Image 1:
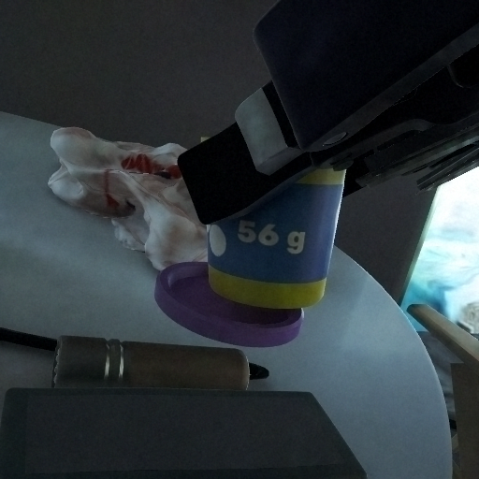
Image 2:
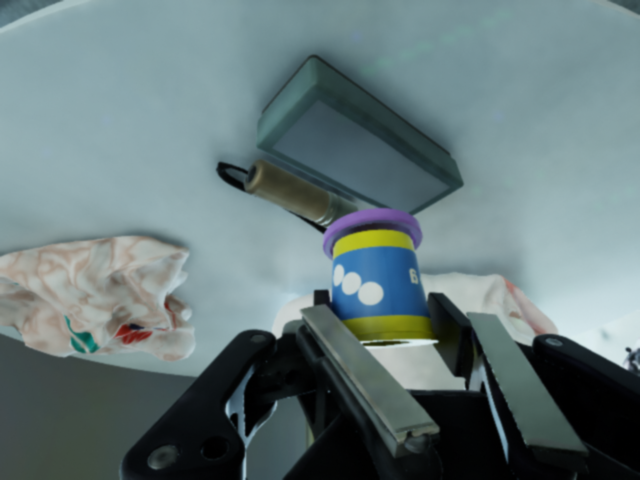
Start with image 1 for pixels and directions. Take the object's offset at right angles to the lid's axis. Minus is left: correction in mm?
-10.4 mm

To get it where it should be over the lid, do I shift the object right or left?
left

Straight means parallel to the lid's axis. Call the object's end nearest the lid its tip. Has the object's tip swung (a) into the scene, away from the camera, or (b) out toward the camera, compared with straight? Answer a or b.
b

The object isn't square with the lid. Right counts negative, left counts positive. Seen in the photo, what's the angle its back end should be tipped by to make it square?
-9°

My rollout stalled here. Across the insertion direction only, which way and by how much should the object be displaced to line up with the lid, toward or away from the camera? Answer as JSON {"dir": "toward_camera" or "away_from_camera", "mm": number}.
{"dir": "away_from_camera", "mm": 2.8}
